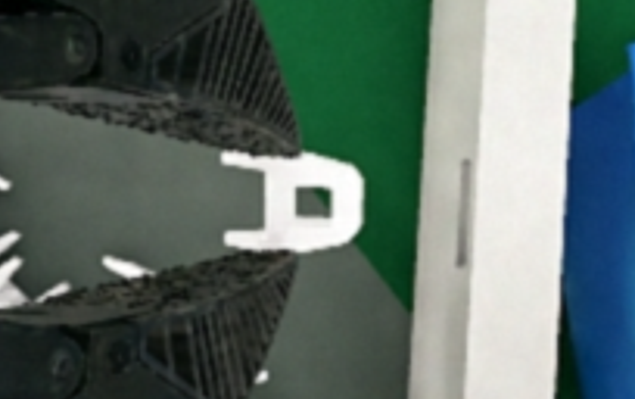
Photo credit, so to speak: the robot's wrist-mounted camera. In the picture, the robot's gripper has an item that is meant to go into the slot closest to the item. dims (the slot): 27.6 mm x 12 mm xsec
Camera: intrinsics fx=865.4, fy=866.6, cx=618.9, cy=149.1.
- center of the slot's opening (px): (463, 214)
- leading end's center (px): (360, 204)
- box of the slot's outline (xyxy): [455, 160, 471, 271]
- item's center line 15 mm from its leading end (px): (292, 201)
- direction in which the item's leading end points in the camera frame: [0.99, 0.05, 0.15]
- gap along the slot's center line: 26.2 mm
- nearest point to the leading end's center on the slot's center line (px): (355, 210)
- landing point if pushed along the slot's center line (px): (473, 208)

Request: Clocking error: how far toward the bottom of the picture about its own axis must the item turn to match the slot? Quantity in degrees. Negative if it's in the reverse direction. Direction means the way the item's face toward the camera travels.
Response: -16

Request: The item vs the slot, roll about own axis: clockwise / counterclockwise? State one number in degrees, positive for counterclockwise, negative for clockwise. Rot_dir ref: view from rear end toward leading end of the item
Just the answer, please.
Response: -16

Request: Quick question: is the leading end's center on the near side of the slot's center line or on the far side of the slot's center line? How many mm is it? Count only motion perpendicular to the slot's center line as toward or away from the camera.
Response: Can't tell exactly from this view: somewhere between 16.0 mm to the near side and 0.0 mm. A closer look or another angle would help.

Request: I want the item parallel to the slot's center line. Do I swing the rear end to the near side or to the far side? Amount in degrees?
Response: 13° to the near side

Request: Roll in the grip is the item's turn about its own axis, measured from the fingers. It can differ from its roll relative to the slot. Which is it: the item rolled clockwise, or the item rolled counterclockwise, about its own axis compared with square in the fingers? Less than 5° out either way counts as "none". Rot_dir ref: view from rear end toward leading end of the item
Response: clockwise
